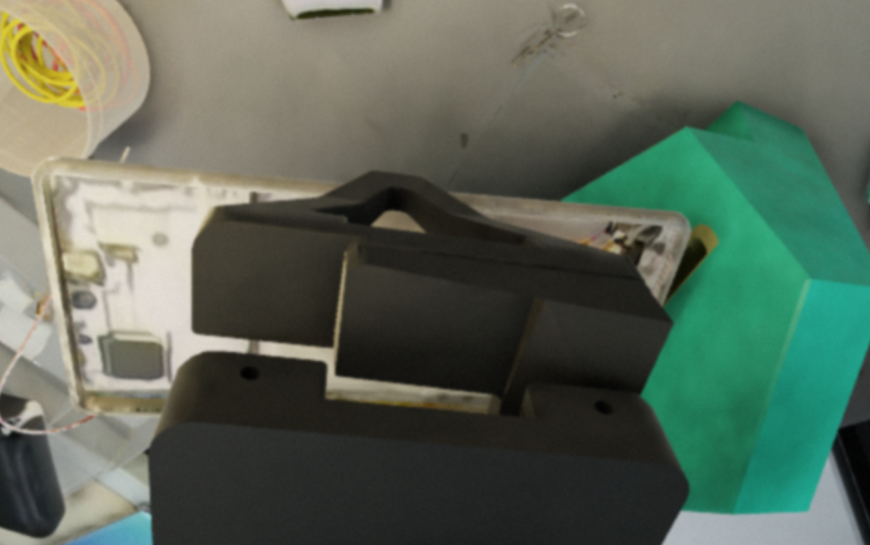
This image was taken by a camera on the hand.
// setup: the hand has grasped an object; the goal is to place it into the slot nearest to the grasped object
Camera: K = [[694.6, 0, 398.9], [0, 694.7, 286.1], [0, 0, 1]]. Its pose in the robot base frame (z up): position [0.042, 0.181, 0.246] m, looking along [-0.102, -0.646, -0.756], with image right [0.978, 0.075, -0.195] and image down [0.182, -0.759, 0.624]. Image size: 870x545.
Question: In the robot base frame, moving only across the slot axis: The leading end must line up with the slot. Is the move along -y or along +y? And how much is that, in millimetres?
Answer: -y, 11 mm
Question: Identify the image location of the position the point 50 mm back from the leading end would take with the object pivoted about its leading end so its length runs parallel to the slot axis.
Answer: (499, 315)
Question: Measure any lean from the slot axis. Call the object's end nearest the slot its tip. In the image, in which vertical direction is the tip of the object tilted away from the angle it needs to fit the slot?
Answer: Up
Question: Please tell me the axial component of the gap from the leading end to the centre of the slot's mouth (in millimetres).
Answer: 8 mm
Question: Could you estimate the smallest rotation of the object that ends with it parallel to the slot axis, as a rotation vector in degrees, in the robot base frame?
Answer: [-2, 8, -10]
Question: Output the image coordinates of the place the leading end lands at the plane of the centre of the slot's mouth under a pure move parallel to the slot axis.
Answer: (670, 330)
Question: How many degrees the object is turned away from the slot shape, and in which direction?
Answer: 13° counterclockwise
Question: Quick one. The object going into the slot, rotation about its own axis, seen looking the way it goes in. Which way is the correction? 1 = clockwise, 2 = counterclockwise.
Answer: 1
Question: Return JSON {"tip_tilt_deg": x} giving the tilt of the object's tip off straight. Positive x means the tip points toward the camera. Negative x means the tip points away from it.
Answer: {"tip_tilt_deg": 13}
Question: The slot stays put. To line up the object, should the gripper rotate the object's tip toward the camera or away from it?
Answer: Rotate the tip 13° away from the camera.
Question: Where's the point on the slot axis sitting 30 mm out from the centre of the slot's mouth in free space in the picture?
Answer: (549, 320)
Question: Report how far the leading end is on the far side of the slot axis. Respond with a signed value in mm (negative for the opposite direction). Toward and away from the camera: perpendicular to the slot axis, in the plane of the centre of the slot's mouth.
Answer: -18
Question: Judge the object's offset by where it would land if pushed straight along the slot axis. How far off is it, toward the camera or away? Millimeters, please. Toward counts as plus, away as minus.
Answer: +18 mm
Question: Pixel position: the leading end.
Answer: (649, 328)
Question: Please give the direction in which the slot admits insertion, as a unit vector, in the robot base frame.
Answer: [0.88, -0.24, -0.40]
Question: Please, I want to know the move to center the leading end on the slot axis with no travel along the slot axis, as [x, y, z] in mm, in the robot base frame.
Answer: [-8.3, -11.5, -11.5]
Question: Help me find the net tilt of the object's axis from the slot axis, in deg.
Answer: 13 degrees
